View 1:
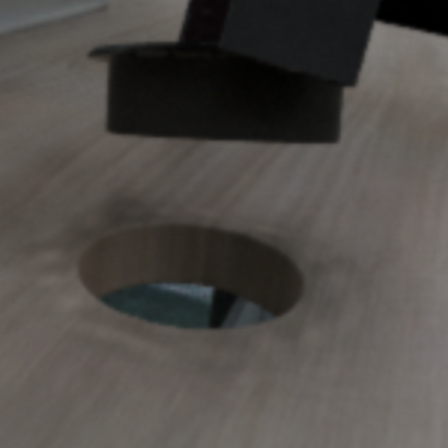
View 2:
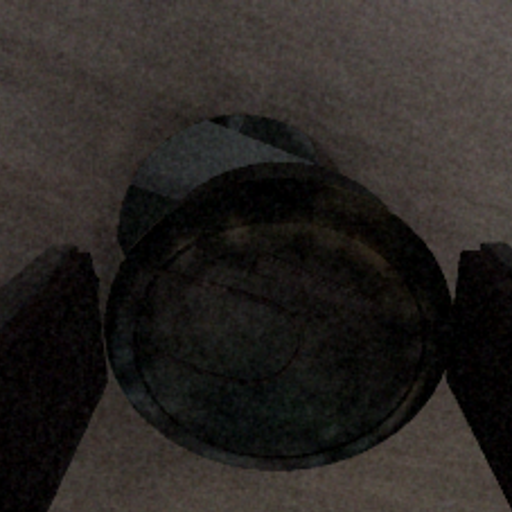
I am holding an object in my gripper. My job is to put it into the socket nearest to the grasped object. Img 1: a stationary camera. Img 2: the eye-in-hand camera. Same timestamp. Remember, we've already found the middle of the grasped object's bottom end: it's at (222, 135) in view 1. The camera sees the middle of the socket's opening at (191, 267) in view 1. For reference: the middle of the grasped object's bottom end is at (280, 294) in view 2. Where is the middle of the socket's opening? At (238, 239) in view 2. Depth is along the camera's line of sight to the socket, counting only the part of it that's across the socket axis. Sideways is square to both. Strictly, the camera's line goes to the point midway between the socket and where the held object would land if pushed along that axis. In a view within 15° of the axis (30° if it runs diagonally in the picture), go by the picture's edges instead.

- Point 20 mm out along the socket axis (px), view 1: (202, 171)
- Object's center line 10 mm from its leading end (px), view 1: (225, 80)
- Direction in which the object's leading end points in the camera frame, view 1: [-0.06, 0.97, 0.25]
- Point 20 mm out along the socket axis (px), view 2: (265, 288)
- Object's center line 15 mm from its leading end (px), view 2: (282, 350)
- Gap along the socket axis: 27.5 mm
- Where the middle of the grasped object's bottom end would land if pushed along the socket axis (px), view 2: (240, 225)
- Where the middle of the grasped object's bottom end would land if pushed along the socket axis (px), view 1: (205, 269)

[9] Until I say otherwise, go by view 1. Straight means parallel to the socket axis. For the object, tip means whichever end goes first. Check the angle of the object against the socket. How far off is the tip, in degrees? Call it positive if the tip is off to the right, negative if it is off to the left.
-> +5°

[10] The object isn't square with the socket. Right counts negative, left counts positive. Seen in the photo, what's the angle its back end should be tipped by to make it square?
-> -5°

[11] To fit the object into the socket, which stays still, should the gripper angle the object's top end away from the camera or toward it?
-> Angle the top end 14 degrees toward the camera.

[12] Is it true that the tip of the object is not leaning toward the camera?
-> No

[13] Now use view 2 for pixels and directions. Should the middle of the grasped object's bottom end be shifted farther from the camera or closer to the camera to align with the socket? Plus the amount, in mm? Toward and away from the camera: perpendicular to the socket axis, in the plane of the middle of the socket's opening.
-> Farther, 2.3 mm

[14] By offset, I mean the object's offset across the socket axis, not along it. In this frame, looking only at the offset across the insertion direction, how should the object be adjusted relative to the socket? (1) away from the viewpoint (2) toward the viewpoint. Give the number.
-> 1

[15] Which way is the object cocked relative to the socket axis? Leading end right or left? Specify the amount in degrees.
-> Right, 14°
